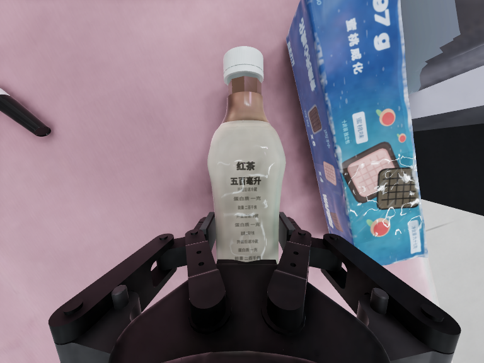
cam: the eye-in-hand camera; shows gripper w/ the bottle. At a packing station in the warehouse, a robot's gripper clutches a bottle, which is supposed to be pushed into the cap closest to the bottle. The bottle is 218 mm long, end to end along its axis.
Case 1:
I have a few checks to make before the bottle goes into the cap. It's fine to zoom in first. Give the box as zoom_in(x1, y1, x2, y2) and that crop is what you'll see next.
zoom_in(160, 40, 330, 210)
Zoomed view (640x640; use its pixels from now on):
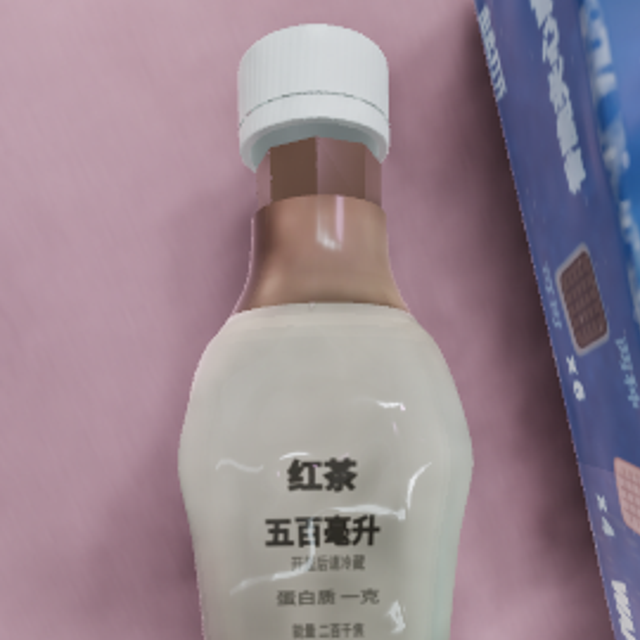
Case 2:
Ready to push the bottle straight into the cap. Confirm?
No. Move the bottle 2 mm away from the camera. Then push it straight in.
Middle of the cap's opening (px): (314, 155)
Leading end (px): (318, 166)
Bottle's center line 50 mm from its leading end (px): (321, 412)
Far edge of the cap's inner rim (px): (314, 181)
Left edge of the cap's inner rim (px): (249, 157)
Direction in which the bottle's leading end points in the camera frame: [-0.01, -0.99, -0.16]
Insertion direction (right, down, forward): [-0.02, -0.98, -0.17]
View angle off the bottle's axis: 67°
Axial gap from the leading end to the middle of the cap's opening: 3 mm
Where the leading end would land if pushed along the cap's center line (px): (318, 150)
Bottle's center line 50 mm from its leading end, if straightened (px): (322, 413)
